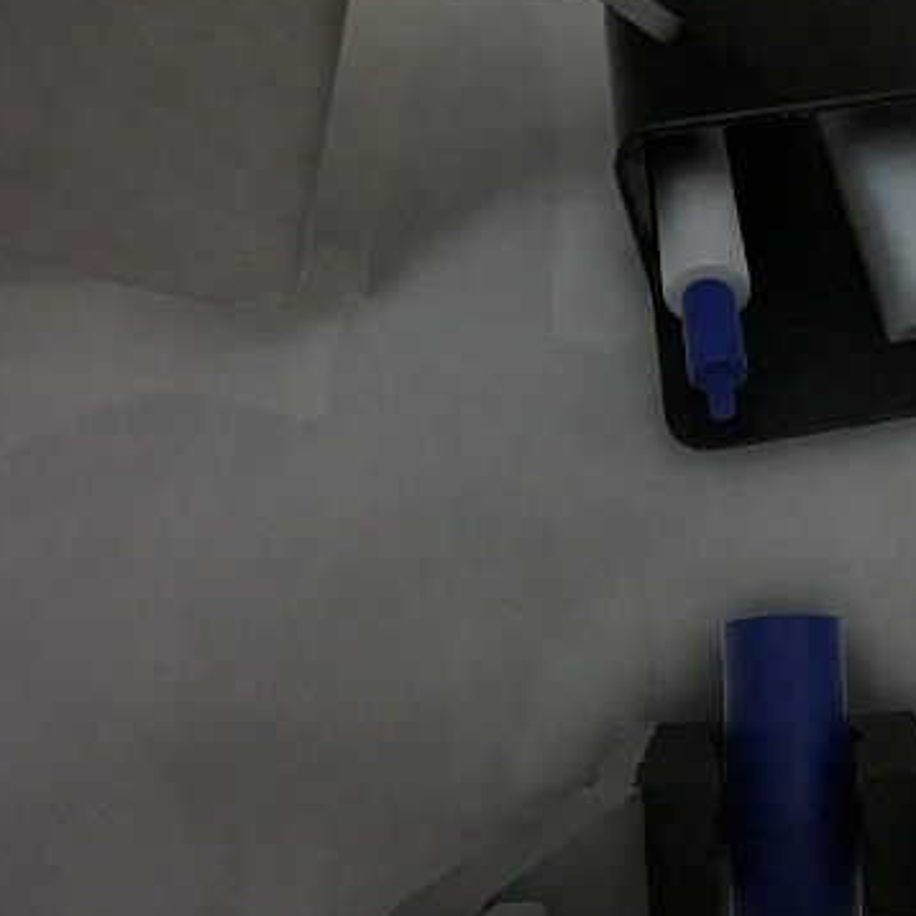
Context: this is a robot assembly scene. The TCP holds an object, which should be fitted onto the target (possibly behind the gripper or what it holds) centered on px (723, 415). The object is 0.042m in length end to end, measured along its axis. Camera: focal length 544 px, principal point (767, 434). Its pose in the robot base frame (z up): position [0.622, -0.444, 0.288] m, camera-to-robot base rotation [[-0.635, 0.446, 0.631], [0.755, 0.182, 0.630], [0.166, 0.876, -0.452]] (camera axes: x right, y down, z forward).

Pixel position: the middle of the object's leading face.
(781, 623)

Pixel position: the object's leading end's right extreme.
(840, 620)

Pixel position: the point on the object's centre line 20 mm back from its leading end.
(788, 768)

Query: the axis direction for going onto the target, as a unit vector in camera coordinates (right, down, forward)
[-0.17, -0.88, 0.45]

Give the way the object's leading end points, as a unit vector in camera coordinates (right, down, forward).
[-0.04, -0.90, 0.44]

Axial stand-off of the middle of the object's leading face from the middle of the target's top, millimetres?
35.4 mm

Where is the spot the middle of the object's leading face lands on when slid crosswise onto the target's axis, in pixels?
(754, 620)

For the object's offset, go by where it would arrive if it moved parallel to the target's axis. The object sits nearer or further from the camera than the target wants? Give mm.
Further, 7.5 mm.

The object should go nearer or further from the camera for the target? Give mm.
Nearer, 7.5 mm.

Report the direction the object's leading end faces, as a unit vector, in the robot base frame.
[-0.10, 0.08, -0.99]

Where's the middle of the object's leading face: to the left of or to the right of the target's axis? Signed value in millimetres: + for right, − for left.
4.0

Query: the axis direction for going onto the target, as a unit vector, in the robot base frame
[0.00, 0.00, -1.00]

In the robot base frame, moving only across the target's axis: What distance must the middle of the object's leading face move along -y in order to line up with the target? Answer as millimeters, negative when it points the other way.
8.0

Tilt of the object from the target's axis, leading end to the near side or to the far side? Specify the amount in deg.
1 deg to the near side

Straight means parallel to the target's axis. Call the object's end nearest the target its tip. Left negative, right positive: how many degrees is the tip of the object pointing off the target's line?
7°

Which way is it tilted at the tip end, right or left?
right

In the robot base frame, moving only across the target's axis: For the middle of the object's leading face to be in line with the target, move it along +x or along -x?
-x
